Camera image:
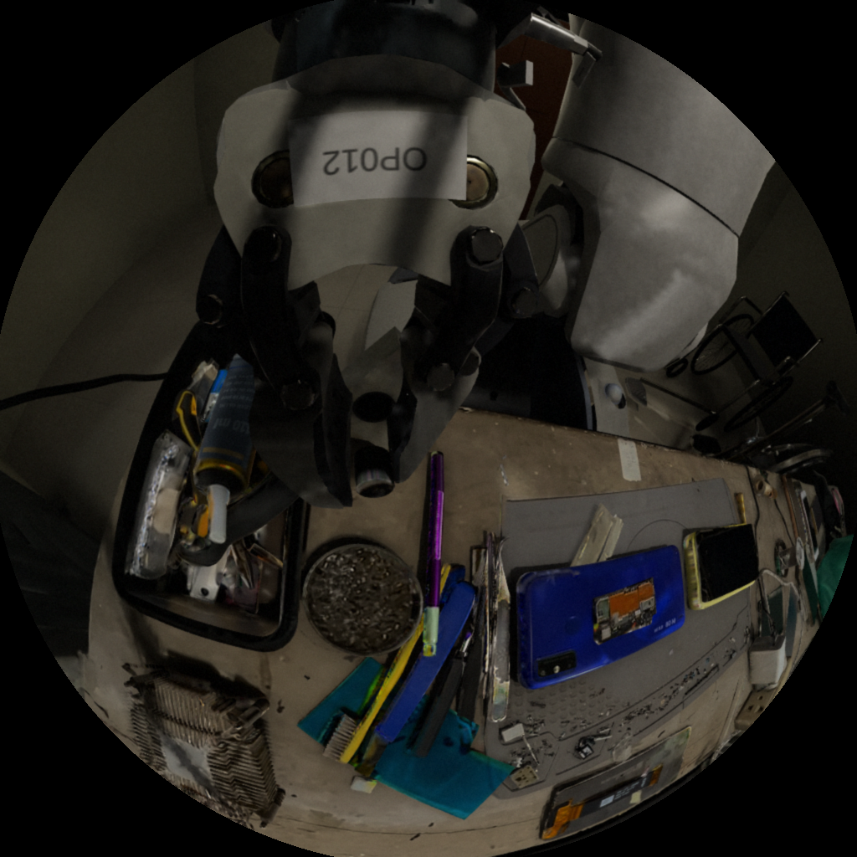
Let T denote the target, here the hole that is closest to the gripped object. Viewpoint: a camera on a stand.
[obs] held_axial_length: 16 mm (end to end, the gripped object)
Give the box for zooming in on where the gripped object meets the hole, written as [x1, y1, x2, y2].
[290, 340, 480, 530]
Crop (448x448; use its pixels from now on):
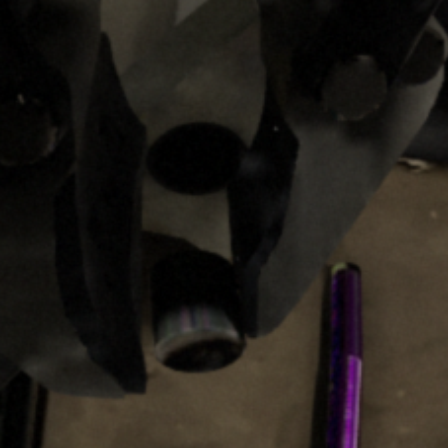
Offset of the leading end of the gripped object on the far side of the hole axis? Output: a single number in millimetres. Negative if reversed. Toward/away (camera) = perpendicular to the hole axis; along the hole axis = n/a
-3.8
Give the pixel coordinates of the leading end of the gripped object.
(191, 273)
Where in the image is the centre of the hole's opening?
(198, 160)
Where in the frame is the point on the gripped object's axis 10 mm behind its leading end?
(196, 322)
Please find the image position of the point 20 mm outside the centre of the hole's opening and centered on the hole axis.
(205, 229)
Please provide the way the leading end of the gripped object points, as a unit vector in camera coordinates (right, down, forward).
[-0.19, -0.72, 0.67]
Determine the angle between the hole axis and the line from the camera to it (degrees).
40°
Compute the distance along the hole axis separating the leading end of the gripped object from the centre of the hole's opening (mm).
33.8 mm
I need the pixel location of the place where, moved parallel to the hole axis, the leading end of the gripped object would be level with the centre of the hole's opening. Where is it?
(180, 147)
